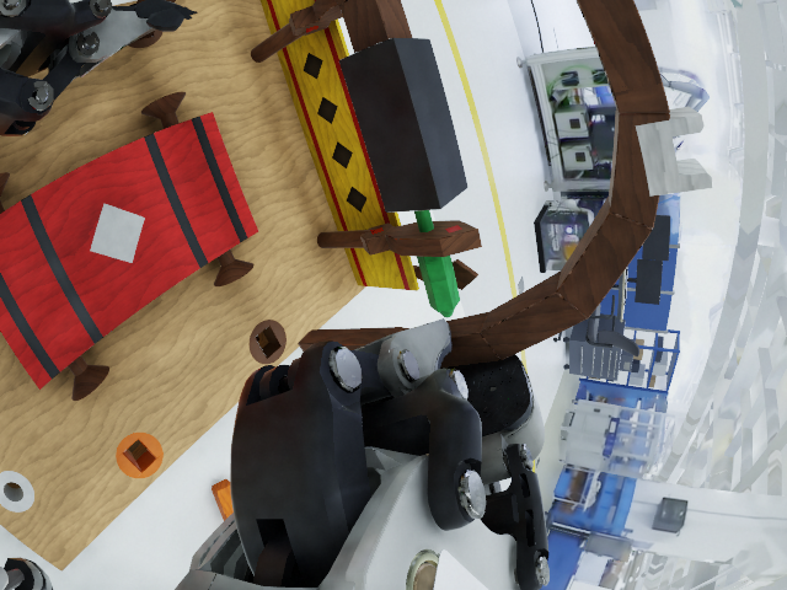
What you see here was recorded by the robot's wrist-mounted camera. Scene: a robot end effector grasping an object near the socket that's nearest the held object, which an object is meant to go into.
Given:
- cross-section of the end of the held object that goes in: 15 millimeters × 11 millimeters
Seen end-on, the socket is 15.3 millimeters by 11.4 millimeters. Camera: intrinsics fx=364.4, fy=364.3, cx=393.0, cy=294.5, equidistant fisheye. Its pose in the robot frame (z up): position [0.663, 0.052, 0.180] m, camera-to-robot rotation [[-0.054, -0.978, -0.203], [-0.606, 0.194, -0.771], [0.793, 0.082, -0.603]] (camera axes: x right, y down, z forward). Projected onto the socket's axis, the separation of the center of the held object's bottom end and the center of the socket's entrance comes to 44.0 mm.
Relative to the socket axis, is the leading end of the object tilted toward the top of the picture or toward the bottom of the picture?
down
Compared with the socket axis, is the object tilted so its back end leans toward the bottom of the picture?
no
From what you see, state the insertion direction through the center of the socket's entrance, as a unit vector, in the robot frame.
[0.00, 0.00, -1.00]
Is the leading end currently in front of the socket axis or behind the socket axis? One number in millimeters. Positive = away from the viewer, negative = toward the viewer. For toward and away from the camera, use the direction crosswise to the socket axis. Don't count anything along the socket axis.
-5
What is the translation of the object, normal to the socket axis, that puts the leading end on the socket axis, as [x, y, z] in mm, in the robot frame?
[-6.1, -2.6, 0.0]
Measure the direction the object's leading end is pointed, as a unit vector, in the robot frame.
[-0.17, 0.00, -0.99]
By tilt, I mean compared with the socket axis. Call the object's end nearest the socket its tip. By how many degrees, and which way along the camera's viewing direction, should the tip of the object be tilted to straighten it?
5° toward the camera
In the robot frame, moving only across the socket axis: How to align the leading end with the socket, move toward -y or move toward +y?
-y
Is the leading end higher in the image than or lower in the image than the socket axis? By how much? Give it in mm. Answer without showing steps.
4 mm higher
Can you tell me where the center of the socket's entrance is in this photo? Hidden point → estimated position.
[268, 342]
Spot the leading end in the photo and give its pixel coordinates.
[308, 347]
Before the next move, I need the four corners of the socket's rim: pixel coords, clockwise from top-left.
[255, 337], [269, 326], [280, 346], [267, 357]
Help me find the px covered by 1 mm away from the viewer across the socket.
1.3
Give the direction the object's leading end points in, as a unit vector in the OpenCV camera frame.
[-0.77, 0.09, 0.63]
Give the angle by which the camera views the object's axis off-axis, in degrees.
38
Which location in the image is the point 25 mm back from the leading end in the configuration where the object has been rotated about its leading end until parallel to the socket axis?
[342, 356]
